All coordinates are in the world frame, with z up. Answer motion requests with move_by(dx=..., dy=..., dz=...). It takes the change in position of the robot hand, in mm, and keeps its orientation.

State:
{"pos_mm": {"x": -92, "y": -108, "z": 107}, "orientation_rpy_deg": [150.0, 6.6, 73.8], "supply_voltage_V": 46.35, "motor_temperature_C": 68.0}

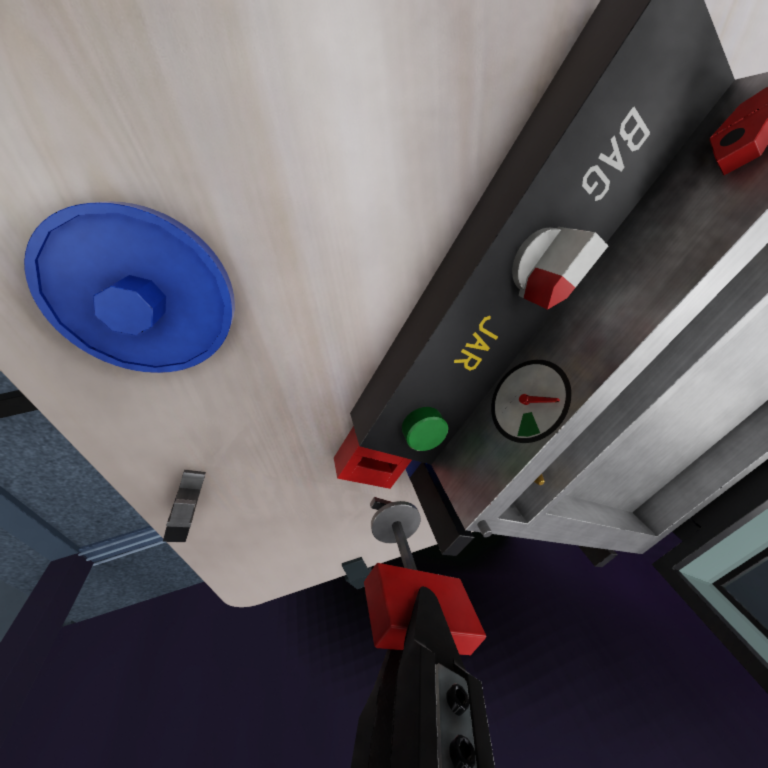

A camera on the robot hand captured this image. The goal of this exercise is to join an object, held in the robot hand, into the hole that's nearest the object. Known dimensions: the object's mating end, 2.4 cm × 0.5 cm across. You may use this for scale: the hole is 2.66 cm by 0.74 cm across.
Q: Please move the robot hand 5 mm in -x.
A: move_by(dx=-5, dy=0, dz=0)

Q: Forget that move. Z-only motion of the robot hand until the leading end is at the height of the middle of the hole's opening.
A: move_by(dx=0, dy=0, dz=-34)
